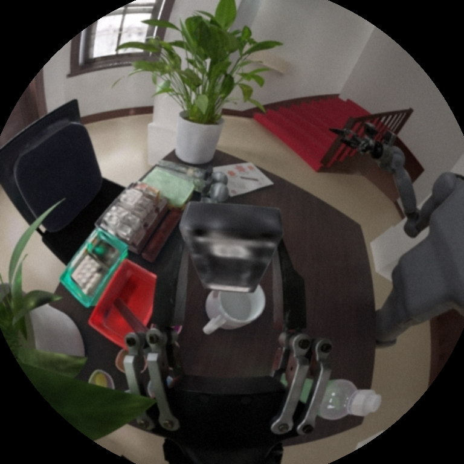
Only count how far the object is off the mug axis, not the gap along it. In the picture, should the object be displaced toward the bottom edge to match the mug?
No

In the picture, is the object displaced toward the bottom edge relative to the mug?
Yes

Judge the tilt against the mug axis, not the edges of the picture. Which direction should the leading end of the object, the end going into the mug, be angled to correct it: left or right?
left

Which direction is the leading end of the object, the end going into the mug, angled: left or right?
right

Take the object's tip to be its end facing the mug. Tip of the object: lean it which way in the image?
Left

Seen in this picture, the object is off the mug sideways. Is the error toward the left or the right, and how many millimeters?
Toward the left, 50.1 mm

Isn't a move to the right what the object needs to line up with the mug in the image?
Yes

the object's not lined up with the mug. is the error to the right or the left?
to the left
